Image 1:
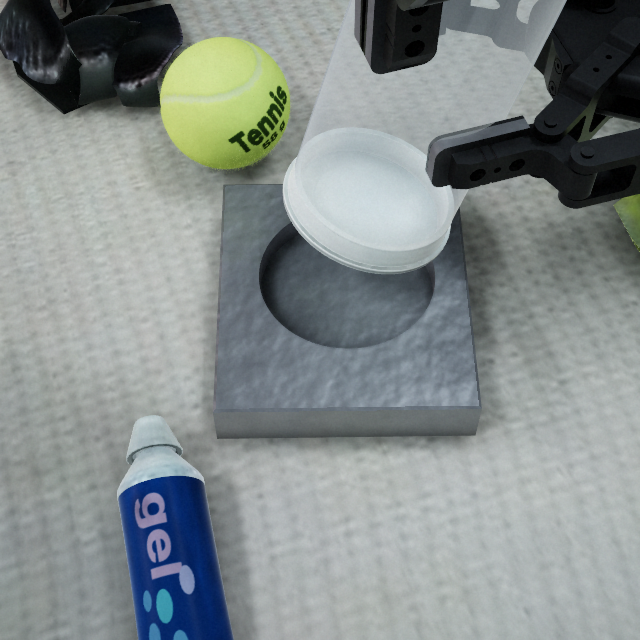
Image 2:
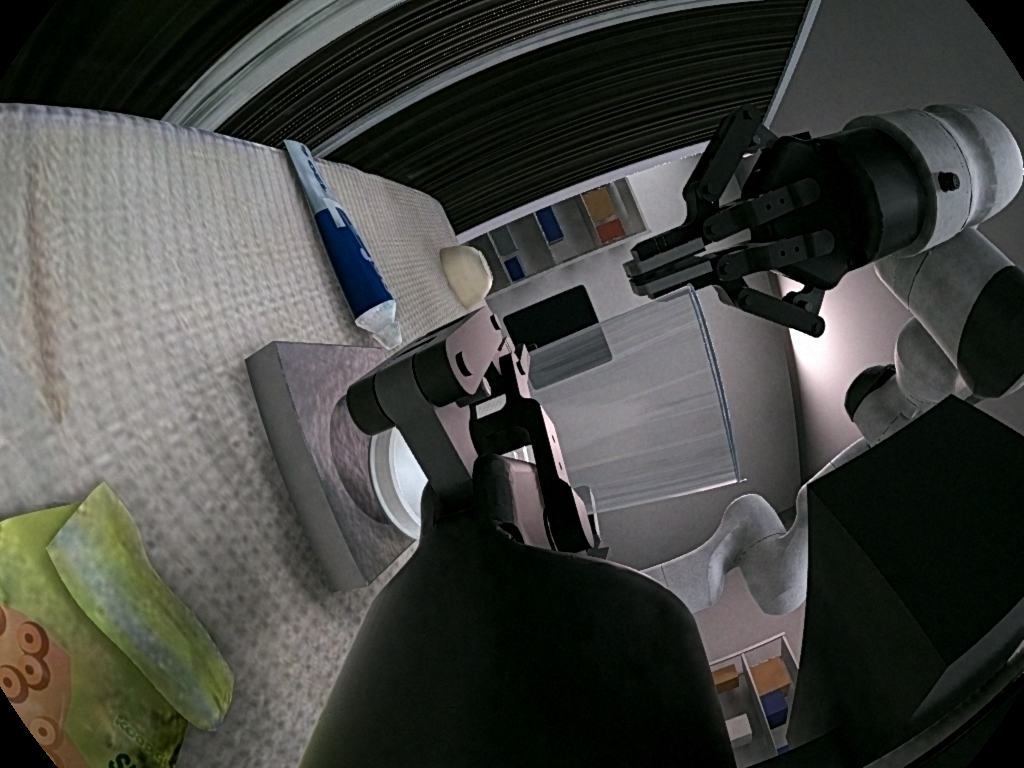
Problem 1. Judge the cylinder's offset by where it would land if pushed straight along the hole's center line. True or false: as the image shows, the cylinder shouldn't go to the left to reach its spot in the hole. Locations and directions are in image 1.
False
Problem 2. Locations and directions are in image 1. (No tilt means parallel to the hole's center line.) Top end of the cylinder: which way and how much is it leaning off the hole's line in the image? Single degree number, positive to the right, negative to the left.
15°
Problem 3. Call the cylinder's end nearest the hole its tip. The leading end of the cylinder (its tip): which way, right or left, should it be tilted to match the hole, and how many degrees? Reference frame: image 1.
Right, 15°
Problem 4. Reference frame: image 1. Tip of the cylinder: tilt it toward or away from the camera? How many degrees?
Away, 5°
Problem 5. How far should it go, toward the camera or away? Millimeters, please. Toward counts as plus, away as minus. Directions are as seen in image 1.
+15.5 mm
